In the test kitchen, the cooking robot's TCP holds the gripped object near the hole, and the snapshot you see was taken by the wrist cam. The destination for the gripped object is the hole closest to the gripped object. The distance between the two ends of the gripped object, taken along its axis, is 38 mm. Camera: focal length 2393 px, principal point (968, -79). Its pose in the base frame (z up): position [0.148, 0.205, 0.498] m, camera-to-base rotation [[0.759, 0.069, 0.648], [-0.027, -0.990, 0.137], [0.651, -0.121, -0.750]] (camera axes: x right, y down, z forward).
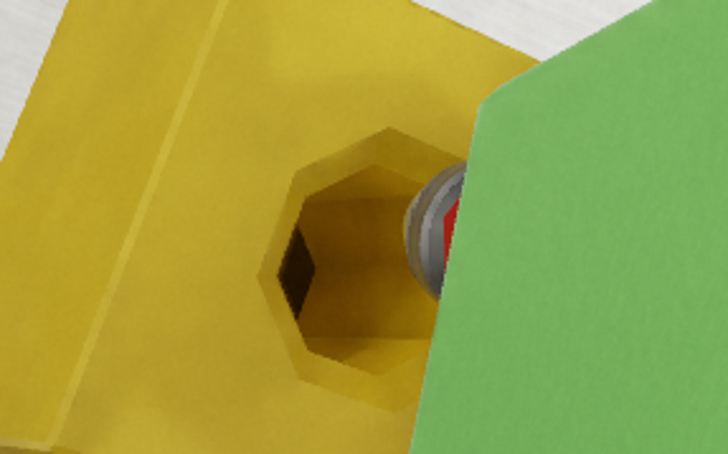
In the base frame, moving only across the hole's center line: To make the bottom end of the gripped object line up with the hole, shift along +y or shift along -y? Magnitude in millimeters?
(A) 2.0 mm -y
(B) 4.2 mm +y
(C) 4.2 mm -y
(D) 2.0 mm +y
A
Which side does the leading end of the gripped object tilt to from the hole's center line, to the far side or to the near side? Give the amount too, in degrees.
3° to the far side
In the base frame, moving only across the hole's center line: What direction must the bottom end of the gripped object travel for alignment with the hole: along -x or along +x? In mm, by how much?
1.9 mm -x
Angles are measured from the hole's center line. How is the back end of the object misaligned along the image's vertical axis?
Tilted down
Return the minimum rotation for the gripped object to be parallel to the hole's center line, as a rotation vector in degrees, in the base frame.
[-8, 3, 0]
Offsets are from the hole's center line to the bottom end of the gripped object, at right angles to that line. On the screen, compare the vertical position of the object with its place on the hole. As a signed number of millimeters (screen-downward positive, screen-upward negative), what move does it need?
+1.9 mm
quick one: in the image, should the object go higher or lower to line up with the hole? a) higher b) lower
b
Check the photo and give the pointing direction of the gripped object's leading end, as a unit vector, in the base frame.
[0.05, 0.14, -0.99]
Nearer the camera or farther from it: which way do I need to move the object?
Nearer the camera.
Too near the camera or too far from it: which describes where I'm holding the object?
Too far from it.
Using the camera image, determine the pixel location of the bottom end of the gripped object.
(439, 224)
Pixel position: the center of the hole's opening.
(391, 269)
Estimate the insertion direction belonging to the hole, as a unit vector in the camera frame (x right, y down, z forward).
[-0.65, 0.12, 0.75]
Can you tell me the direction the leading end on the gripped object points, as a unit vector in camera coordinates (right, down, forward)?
[-0.61, -0.02, 0.79]
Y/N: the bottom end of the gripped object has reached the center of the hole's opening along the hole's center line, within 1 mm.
Yes
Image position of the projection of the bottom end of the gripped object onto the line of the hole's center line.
(400, 268)
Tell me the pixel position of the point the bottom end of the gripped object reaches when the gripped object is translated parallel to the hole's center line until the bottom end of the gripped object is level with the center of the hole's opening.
(430, 224)
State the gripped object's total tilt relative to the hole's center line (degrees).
9
